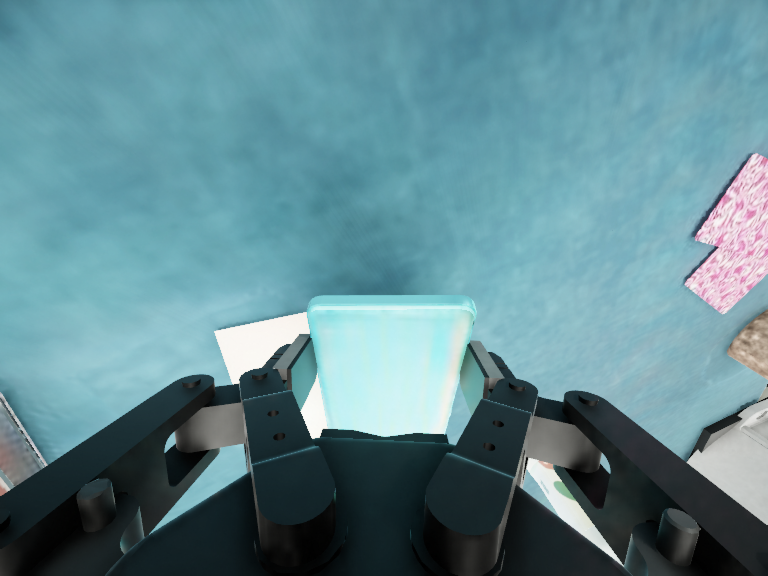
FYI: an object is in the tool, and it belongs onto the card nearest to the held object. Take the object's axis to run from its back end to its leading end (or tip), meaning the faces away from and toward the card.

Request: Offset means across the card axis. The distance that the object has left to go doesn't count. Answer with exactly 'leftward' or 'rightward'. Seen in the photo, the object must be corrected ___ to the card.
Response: leftward
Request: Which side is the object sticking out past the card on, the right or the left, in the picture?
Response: right
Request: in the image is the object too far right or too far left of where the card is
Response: too far right
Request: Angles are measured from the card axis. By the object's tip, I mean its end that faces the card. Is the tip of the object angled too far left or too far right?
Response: Too far right
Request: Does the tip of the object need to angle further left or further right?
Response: Further left
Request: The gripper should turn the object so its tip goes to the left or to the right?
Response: So the tip goes to the left.
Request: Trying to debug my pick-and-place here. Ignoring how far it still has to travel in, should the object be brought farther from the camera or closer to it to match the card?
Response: Farther
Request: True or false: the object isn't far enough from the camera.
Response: True
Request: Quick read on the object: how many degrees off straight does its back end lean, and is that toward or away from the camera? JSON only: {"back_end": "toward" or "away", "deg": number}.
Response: {"back_end": "away", "deg": 9.8}
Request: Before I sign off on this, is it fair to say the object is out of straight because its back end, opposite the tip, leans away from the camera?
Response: Yes
